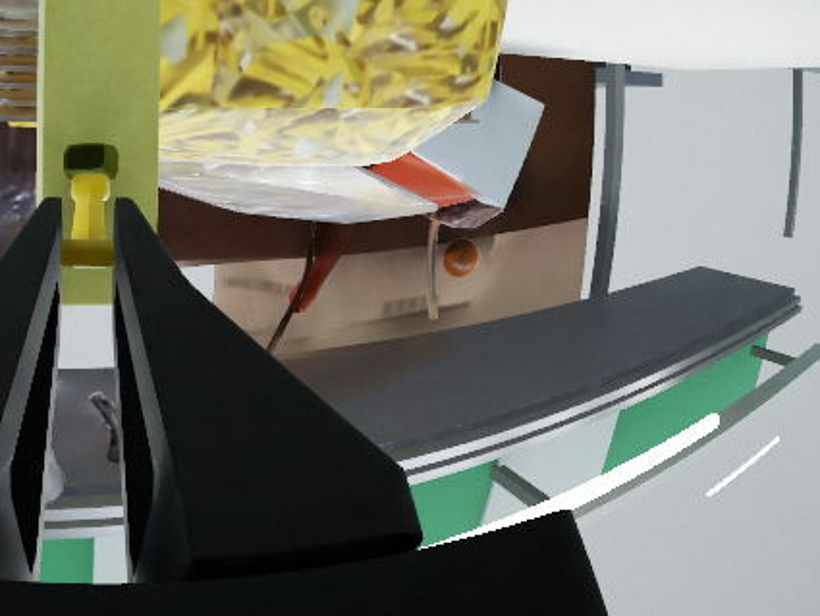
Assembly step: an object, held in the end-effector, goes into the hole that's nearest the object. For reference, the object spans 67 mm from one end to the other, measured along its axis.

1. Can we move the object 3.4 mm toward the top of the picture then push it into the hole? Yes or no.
No. Swing the object's rear end 7.3 degrees to the right and 5.4 degrees toward the top of the picture, pivoting on its leading end. Then make that move, and push it straight in.

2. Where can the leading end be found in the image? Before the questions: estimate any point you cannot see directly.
(90, 175)

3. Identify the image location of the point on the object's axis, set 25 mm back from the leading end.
(89, 198)

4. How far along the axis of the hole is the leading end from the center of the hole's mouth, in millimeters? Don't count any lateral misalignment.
Can't tell exactly from nearly end-on: about 0 to 12 mm. A side view would settle it.

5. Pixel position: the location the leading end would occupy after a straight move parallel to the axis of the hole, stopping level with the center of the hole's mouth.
(89, 174)

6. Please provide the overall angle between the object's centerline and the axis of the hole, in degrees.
9.2
